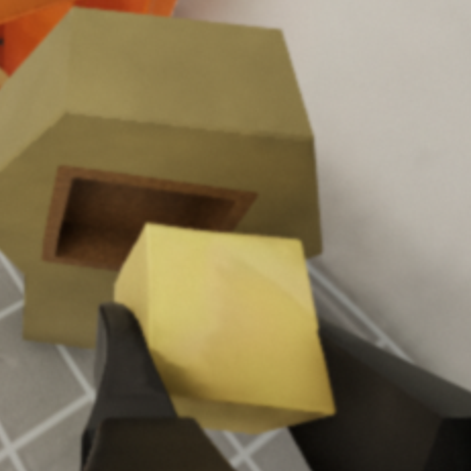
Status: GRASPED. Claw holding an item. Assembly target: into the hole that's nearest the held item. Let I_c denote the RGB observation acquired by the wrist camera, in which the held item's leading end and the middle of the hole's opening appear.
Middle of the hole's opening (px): (135, 231)
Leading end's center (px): (197, 262)
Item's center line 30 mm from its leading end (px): (211, 392)
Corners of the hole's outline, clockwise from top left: (72, 177), (242, 198), (185, 274), (53, 257)
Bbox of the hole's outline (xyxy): [53, 177, 242, 274]
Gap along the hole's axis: 9.8 mm
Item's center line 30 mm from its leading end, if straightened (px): (210, 389)
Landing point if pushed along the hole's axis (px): (193, 227)
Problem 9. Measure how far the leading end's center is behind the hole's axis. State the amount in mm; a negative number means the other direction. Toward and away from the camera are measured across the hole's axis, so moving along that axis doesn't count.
-1.1
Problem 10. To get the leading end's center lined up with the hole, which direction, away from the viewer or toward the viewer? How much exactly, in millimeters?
Away, 1.1 mm
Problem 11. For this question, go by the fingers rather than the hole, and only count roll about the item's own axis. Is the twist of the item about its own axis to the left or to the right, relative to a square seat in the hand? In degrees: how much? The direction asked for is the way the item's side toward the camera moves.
0°
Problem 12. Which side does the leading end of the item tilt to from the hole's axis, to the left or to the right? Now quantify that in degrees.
0°
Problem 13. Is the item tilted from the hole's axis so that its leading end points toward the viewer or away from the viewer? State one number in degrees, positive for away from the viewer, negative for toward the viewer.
-4
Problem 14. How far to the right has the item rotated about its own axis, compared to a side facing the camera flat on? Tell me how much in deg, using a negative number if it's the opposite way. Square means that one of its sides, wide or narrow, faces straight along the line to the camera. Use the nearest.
22
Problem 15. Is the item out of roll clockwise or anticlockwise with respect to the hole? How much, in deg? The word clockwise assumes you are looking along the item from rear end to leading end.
0°
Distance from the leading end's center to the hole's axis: 14.5 mm
